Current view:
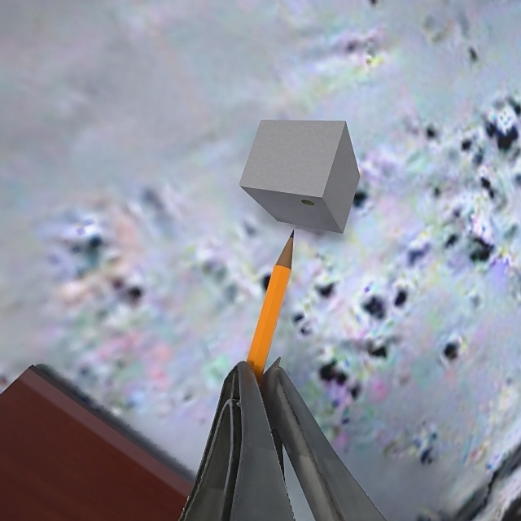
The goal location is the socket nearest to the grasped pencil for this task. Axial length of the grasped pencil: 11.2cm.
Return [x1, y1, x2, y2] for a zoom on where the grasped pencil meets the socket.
[210, 150, 370, 310]
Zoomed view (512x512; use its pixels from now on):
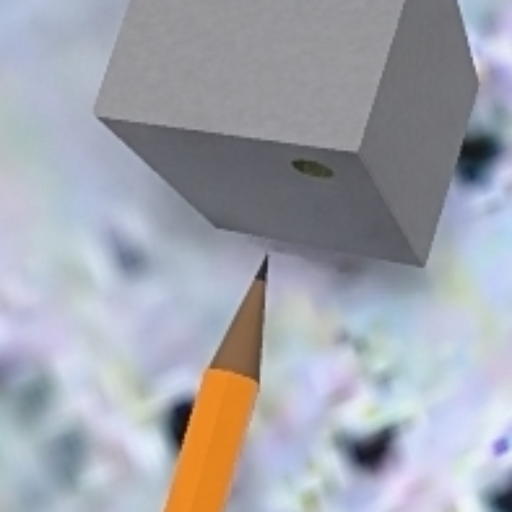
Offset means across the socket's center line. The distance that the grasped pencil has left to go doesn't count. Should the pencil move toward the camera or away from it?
away
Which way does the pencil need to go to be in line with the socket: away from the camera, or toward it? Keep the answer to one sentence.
It needs to go away from the camera.
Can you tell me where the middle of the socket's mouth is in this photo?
(312, 168)
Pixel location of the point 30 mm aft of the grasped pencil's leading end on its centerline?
(204, 478)
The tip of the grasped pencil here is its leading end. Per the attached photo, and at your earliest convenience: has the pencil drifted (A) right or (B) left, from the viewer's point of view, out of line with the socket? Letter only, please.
B
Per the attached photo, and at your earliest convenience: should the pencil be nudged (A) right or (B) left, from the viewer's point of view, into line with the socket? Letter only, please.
A
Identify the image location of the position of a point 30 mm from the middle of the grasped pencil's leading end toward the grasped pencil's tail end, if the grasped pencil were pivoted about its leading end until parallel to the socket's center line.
(197, 477)
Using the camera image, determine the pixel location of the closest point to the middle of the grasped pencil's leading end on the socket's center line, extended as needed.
(282, 266)
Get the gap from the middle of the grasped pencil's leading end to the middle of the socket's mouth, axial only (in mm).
14.0 mm
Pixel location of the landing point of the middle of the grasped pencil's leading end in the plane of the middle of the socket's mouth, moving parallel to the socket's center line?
(299, 152)
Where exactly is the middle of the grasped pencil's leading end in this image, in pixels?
(267, 253)
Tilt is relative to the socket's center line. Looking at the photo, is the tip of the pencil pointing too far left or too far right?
It's pointing too far left.
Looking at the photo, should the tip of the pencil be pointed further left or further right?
It should be pointed further right.
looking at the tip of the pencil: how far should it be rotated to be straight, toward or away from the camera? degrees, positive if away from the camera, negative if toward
-5°
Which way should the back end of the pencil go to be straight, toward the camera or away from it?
Away from the camera, by 5°.
